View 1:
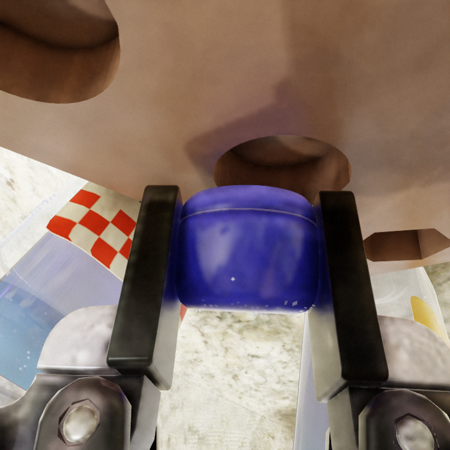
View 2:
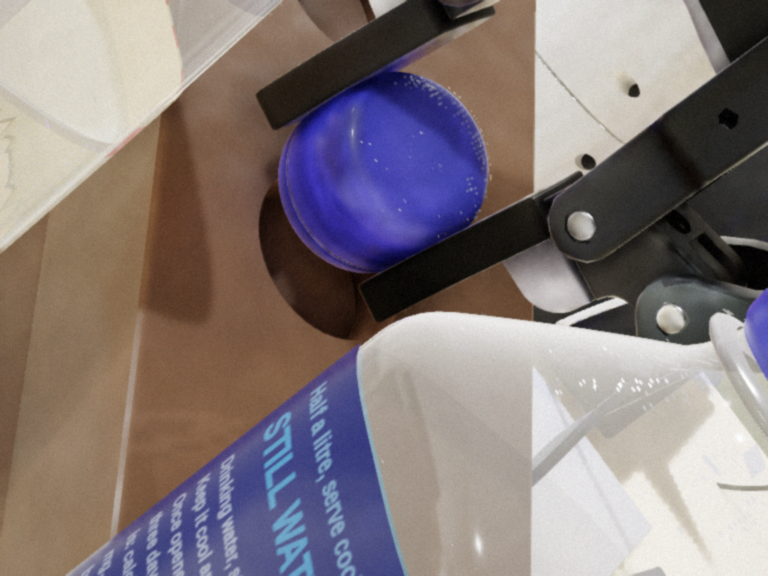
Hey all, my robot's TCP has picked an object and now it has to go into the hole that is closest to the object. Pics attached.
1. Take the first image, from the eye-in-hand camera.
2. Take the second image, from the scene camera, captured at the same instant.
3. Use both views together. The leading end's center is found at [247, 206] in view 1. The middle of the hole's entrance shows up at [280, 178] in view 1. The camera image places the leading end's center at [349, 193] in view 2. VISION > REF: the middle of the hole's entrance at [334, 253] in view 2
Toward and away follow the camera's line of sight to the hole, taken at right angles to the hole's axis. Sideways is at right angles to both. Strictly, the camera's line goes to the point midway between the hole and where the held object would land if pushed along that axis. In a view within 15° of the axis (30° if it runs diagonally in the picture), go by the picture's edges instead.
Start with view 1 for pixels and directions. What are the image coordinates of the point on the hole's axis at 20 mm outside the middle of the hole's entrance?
[280, 258]

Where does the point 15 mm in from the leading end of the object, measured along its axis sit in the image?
[245, 272]

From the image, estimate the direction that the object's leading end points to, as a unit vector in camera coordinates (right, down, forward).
[0.04, -0.97, 0.25]

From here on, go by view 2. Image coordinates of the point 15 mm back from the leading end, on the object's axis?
[396, 166]

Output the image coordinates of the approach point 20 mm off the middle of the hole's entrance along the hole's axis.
[409, 210]

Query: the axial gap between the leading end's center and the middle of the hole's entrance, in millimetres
8.5

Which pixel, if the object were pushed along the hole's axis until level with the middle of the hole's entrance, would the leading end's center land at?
[318, 212]

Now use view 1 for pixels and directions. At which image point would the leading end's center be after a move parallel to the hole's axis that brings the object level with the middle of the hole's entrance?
[249, 174]

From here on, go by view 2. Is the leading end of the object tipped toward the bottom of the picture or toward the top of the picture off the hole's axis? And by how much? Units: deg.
1° up

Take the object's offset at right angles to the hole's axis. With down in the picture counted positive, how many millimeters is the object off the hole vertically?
-7.5 mm

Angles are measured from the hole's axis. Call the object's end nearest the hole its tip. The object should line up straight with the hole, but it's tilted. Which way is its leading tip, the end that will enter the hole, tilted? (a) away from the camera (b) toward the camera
a
